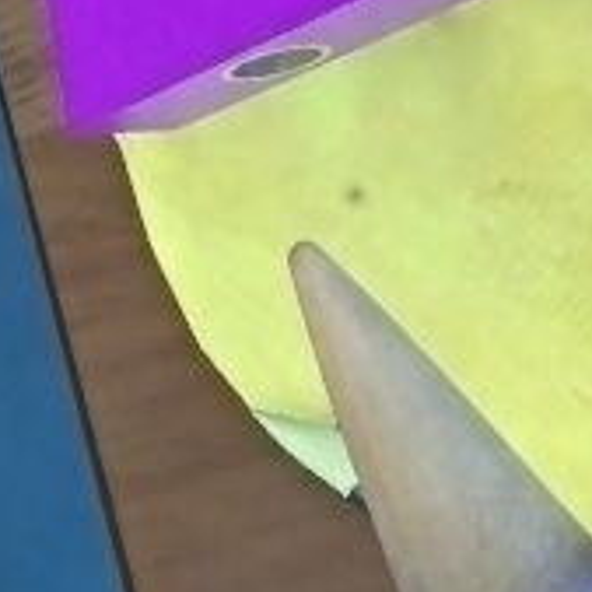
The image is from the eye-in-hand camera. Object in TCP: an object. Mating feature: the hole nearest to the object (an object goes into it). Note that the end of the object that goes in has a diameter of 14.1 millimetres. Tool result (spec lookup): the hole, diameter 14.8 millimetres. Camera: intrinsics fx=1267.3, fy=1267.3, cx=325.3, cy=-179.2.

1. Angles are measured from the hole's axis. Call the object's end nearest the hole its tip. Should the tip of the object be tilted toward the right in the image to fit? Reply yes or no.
yes
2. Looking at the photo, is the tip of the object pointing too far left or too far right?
It's pointing too far left.
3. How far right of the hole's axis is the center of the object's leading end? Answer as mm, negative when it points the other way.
-3.2
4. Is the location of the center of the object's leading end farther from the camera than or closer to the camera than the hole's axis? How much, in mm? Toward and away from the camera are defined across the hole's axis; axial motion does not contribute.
Hard to tell from this view: somewhere between 12.0 mm closer and 1.0 mm closer. I'd look again from closer, or from another side.
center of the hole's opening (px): (276, 63)
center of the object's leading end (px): (296, 243)
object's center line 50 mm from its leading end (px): (487, 575)
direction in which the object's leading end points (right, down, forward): [-0.52, -0.78, 0.35]
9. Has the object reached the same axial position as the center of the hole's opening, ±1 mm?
no
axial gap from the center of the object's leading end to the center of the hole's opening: 27.5 mm
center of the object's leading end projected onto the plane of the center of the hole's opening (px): (256, 64)
